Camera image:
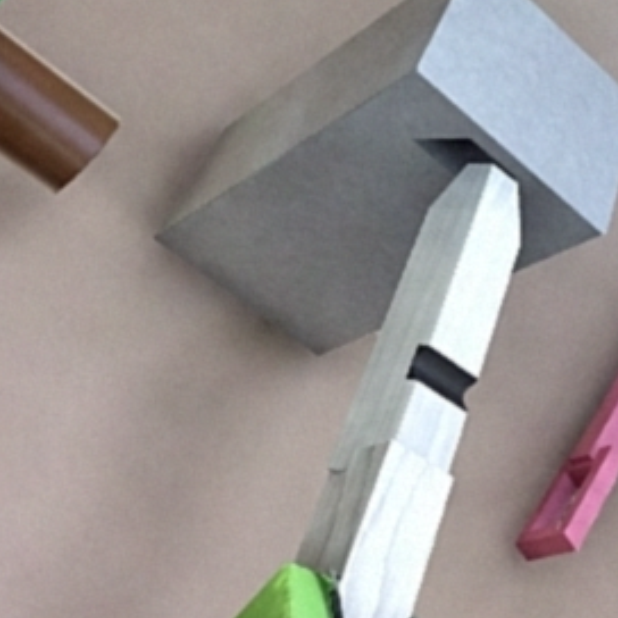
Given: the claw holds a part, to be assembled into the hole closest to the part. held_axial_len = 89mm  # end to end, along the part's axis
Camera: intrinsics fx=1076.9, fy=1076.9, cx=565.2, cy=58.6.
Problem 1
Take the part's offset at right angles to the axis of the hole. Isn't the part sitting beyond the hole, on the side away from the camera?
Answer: No
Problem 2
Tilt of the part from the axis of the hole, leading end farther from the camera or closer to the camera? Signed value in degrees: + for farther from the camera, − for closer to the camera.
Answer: -3
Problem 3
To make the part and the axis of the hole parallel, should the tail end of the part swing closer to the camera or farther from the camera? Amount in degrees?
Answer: Closer, 3°
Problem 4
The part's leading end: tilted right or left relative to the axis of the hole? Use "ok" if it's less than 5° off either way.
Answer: ok
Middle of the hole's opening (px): (464,159)
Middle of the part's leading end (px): (493,172)
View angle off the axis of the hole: 50°
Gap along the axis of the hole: 2.0 mm
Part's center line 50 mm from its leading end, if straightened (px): (399,420)
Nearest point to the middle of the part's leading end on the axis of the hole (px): (461,167)
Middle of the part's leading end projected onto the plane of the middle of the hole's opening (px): (496,164)
